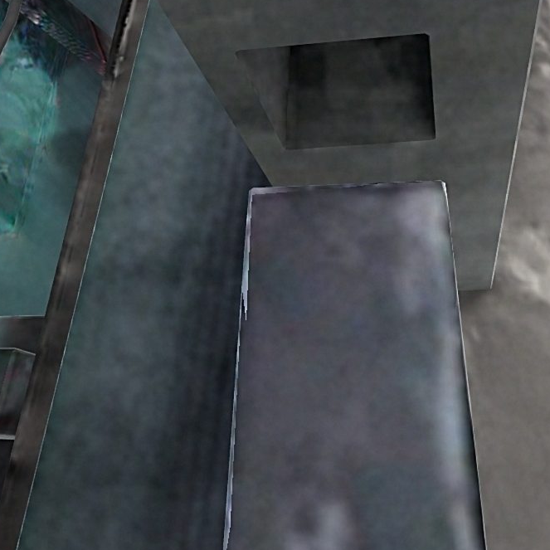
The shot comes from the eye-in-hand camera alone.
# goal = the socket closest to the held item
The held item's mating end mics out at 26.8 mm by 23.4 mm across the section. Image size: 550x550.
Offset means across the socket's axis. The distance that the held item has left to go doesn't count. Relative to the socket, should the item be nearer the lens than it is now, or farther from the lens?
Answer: Farther

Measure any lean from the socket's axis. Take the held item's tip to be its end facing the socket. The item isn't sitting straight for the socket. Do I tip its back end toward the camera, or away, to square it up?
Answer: Toward
